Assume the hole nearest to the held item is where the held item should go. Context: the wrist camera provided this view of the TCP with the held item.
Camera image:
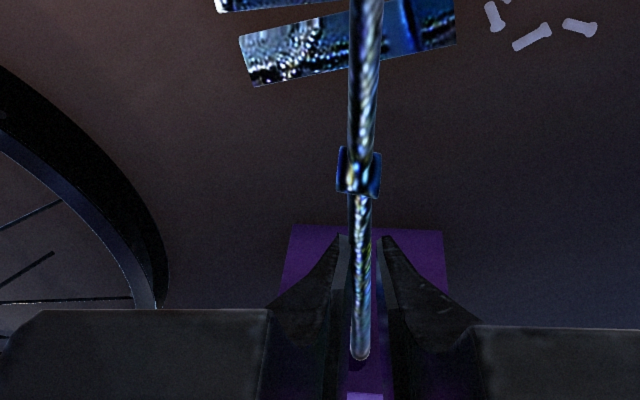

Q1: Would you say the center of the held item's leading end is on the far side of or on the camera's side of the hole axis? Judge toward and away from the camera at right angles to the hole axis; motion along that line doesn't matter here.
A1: far side
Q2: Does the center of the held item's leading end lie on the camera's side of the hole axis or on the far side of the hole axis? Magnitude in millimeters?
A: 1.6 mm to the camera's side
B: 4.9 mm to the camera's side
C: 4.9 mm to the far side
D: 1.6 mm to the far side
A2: D
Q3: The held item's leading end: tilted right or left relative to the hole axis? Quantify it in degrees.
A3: left, 1 degree
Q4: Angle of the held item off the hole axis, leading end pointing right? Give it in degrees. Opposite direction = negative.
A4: -1
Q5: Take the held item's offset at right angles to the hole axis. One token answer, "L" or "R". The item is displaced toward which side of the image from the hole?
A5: R
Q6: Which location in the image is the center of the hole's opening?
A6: (353, 356)
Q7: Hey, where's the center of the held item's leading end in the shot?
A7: (360, 349)
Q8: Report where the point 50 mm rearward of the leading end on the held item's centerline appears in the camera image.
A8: (363, 272)
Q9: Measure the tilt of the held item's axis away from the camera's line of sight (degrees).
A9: 28 degrees
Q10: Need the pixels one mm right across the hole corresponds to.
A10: 2.5
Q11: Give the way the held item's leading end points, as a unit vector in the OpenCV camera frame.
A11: [0.04, 0.71, 0.70]
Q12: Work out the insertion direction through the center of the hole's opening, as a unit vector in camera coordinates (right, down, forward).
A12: [0.05, 0.72, 0.69]
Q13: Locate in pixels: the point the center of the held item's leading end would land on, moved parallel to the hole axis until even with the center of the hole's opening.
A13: (360, 353)
